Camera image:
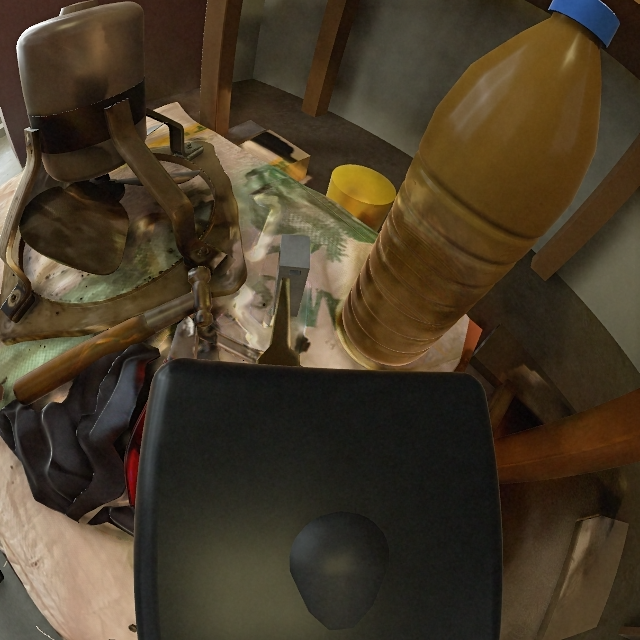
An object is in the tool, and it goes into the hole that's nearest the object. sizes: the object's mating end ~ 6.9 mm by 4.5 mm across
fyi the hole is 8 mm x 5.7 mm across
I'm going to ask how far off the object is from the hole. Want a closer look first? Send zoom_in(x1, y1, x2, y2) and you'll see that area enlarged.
zoom_in(230, 210, 330, 310)
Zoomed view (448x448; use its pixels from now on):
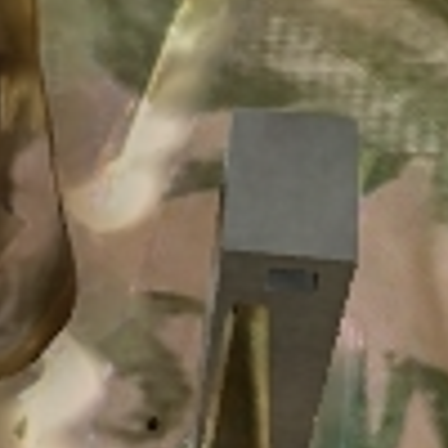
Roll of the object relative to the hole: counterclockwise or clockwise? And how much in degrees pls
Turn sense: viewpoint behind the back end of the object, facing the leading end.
Unclear from this view: probably between 38° clockwise and 1° counterclockwise. A closer look or another angle would help.
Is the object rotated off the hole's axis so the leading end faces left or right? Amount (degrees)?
1° right
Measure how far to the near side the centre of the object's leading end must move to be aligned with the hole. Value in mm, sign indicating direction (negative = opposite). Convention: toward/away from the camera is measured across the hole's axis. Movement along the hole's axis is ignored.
-6.7
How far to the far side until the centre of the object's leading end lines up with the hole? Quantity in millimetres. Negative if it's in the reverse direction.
+6.7
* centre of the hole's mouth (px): [291, 281]
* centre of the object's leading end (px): [247, 311]
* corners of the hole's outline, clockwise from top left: [268, 267], [319, 272], [314, 294], [264, 289]
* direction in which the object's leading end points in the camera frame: [0.00, -0.87, 0.49]
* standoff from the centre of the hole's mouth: 11.4 mm
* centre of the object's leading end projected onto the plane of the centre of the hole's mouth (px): [250, 252]
